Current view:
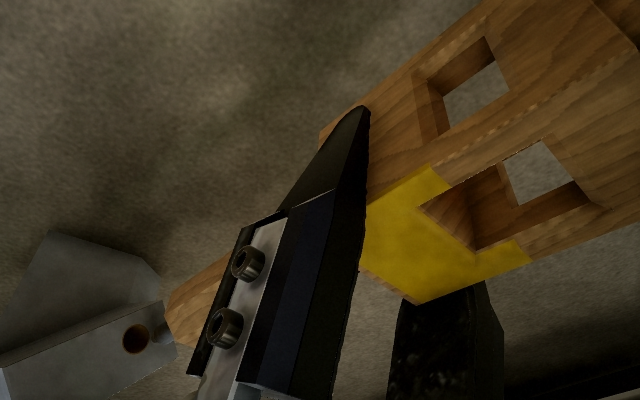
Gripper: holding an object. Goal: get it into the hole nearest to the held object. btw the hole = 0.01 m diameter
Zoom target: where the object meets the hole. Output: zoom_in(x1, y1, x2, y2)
zoom_in(110, 280, 220, 390)
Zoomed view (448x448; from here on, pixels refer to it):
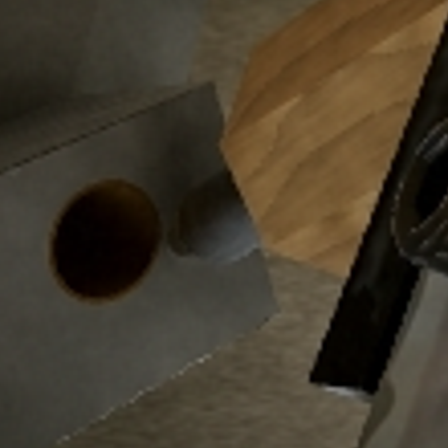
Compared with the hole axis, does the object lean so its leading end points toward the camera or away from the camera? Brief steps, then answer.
Leading end at (188, 237)
30 mm back along its center line: (347, 144)
If it were straight, that would be at (382, 233)
The difference has a component of 33.0 px toward the camera
At about 9.68 px/mm, that's 33.0 / 9.68 = 3.4 mm
Its tail end leans asin(3.4 / 30) = 7° that way, so its leading end points away from the camera
=> away
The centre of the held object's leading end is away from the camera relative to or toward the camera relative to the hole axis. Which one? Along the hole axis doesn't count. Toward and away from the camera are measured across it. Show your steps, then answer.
Leading end at (188, 237), hole at (106, 241)
Gap along the axis ≈ 2.4 mm
Pushed straight in, it lands at (174, 237)
Its miss has a component of 68.3 px away from the camera
Scale that way ≈ 9.78 px/mm
Offset = 68.3 / 9.78 = 7.0 mm
=> away
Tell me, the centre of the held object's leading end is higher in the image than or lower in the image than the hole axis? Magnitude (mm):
higher, 0.2 mm
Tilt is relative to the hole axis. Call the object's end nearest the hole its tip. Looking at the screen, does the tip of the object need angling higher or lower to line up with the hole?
Higher
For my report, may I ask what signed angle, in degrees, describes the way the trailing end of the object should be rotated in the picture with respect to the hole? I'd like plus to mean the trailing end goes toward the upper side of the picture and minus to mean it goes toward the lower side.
-14°
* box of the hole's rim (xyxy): [53, 185, 156, 297]
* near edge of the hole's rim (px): (54, 242)
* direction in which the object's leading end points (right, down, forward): [-0.69, 0.46, 0.56]
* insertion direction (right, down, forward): [-0.79, 0.21, 0.58]
